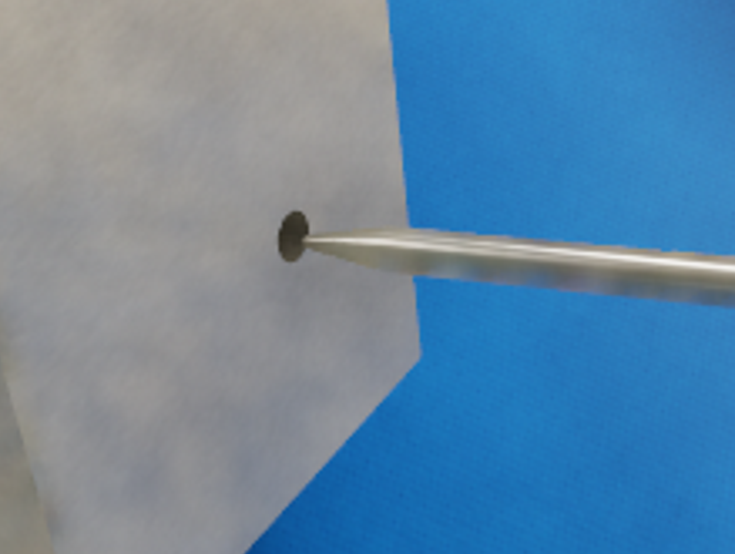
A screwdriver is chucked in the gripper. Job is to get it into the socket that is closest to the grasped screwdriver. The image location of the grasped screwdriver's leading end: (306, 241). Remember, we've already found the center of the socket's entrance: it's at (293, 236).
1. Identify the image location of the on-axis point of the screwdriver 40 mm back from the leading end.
(702, 281)
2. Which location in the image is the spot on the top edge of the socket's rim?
(297, 210)
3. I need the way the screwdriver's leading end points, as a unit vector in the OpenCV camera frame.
[-0.96, -0.08, 0.28]
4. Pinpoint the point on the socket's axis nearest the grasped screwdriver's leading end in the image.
(307, 238)
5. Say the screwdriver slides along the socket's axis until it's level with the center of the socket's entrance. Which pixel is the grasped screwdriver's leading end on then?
(291, 239)
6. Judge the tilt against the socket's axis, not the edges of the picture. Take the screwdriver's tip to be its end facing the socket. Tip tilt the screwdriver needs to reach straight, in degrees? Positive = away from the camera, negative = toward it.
+11°
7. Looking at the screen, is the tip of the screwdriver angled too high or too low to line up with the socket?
Too low
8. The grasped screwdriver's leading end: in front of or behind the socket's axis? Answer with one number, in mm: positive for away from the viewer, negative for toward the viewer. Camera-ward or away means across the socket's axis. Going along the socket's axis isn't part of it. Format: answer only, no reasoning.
0
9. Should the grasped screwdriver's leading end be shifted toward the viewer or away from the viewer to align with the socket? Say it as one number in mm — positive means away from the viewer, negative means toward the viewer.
0
